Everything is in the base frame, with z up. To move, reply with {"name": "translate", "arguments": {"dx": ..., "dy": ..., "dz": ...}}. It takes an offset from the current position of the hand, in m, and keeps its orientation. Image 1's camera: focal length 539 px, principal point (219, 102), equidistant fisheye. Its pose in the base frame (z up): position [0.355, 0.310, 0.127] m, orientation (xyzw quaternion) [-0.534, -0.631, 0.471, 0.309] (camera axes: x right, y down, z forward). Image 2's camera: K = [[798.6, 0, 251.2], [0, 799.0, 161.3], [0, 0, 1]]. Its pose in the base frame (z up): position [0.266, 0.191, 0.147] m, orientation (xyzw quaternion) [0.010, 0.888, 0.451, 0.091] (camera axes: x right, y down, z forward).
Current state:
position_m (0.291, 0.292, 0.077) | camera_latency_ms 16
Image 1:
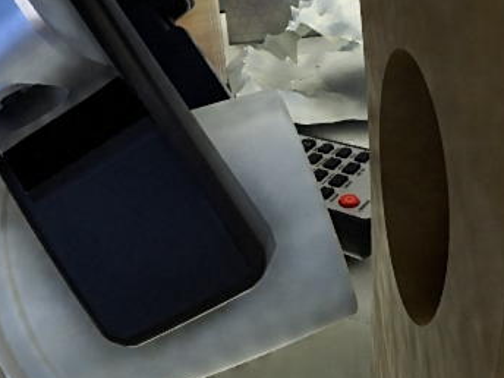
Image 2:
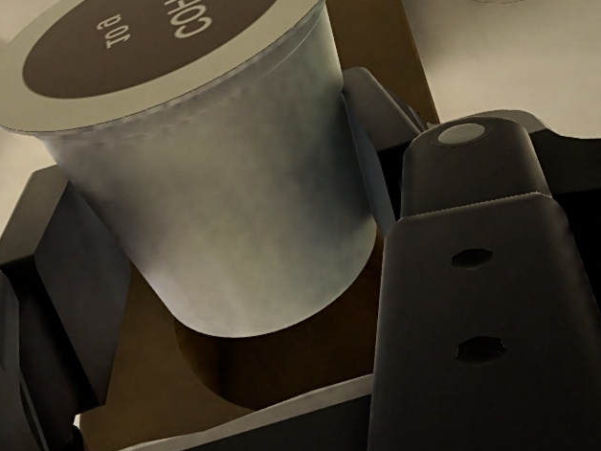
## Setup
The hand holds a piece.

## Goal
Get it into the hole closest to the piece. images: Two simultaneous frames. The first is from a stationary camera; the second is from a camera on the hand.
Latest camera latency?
16 ms
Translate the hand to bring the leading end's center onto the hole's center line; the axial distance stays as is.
{"name": "translate", "arguments": {"dx": 0.000, "dy": 0.000, "dz": 0.000}}
